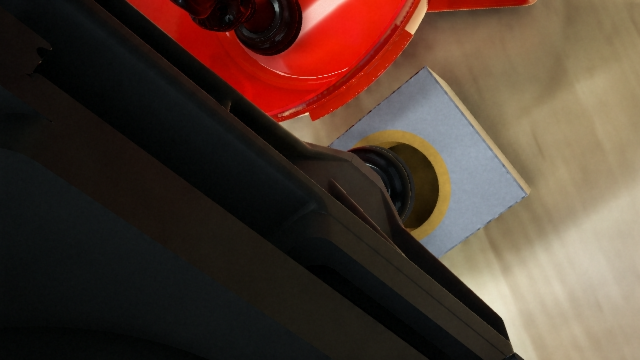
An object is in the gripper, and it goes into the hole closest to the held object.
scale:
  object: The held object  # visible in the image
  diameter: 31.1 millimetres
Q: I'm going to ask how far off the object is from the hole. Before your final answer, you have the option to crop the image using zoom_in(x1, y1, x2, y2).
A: zoom_in(270, 80, 470, 280)
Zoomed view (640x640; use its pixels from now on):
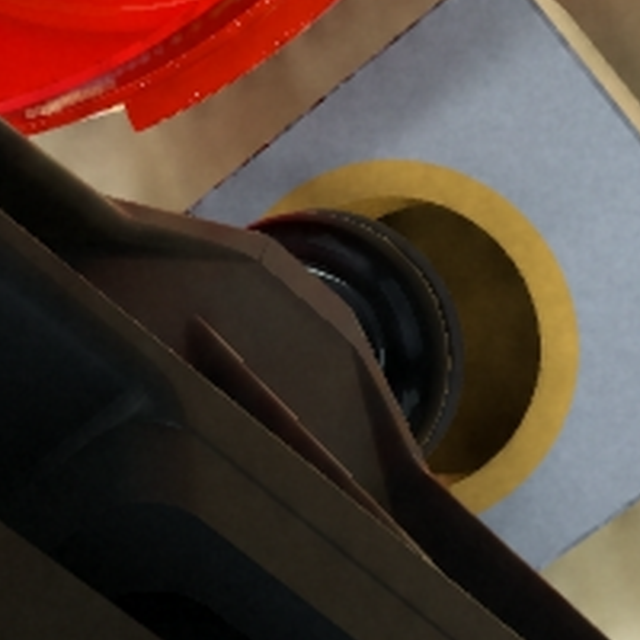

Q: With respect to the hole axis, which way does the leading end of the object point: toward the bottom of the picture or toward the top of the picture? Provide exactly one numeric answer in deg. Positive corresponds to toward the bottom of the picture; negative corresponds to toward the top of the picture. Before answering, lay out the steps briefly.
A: Leading end at [322, 355]
10 mm back along its center line: [291, 361]
If it were straight, that would be at [297, 359]
The difference has a component of 2.5 px toward the bottom of the picture
At about 9.84 px/mm, that's 2.5 / 9.84 = 0.3 mm
Its back end leans asin(0.3 / 10) = 2° that way, so its leading end points toward the top of the picture
Final answer: -2
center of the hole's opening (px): [389, 346]
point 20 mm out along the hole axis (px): [342, 354]
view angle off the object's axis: 19°

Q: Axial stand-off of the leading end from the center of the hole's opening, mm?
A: Unclear from nearly end-on: about 0 to 8 mm. A side view would help.
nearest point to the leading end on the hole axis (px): [384, 347]
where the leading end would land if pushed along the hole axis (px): [328, 354]
